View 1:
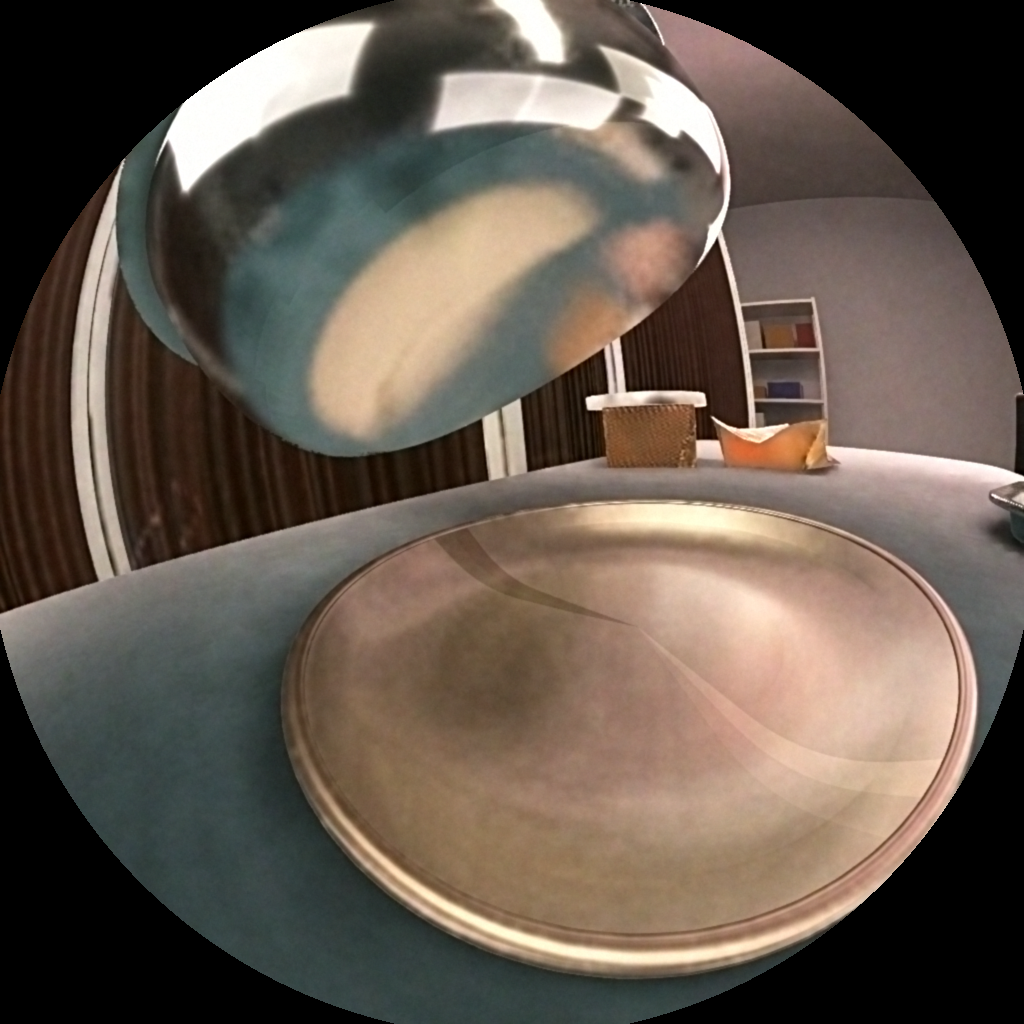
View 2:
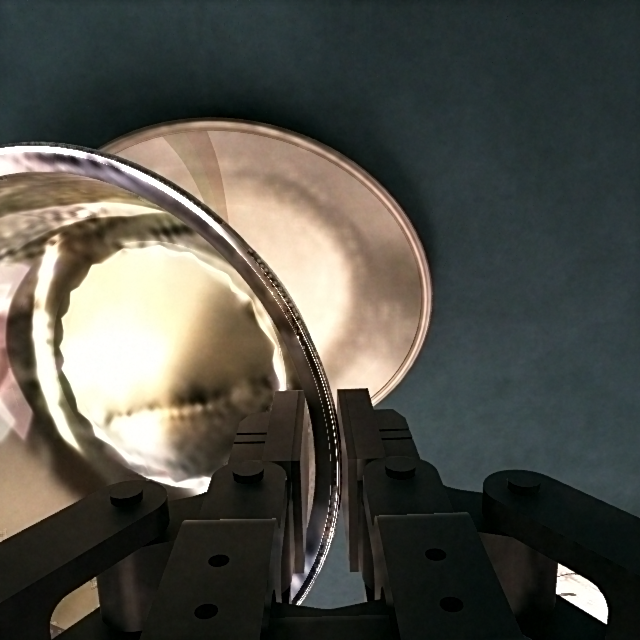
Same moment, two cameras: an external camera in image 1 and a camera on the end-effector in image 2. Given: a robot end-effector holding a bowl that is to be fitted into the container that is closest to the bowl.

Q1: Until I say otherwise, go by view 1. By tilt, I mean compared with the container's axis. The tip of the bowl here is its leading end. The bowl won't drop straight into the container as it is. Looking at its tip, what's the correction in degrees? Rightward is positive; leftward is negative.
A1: -26°
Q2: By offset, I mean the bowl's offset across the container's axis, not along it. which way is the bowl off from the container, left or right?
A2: left
